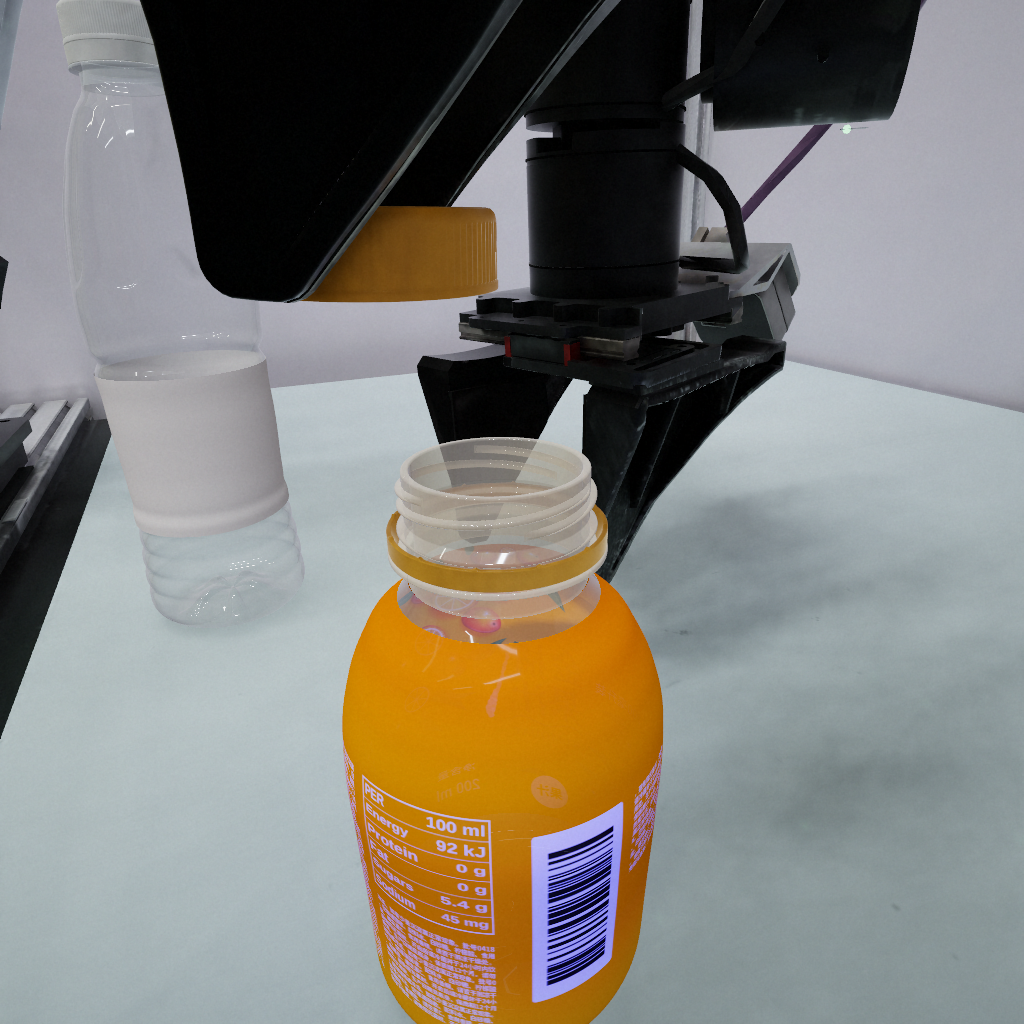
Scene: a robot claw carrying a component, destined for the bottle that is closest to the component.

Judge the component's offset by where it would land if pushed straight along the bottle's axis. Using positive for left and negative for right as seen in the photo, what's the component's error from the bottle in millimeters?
+18.3 mm
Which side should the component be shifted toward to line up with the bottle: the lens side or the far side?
the lens side
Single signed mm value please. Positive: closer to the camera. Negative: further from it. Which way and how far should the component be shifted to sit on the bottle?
3.8
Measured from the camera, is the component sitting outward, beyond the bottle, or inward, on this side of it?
Outward
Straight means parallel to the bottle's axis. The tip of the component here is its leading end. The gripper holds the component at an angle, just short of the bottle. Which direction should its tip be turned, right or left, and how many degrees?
Right, 2 degrees
